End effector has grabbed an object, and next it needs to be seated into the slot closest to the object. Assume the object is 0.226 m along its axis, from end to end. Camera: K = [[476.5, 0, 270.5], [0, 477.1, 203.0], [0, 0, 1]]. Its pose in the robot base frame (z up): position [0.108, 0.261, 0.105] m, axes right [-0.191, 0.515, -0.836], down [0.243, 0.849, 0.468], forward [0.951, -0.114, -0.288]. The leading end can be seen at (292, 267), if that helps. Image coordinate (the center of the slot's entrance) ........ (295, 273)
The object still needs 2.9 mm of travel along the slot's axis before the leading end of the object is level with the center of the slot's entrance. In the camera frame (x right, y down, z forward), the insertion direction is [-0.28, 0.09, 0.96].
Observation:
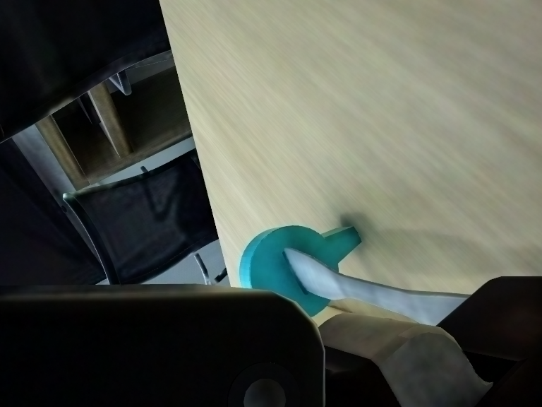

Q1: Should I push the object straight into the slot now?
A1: Not yet. Tilt the object's back end 3 degrees up in the image, pivoting on its leading end. Move the object 2.5 mm down in the image and 2.6 mm away from the camera. Then guide it straight in.
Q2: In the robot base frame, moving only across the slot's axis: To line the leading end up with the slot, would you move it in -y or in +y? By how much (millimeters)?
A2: +y, 3.5 mm
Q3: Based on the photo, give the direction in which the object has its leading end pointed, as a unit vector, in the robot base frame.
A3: [0.98, -0.22, -0.04]
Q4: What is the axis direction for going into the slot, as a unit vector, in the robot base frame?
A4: [0.98, -0.17, 0.00]
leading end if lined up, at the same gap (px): (297, 273)
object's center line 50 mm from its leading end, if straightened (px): (337, 272)
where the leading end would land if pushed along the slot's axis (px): (290, 267)
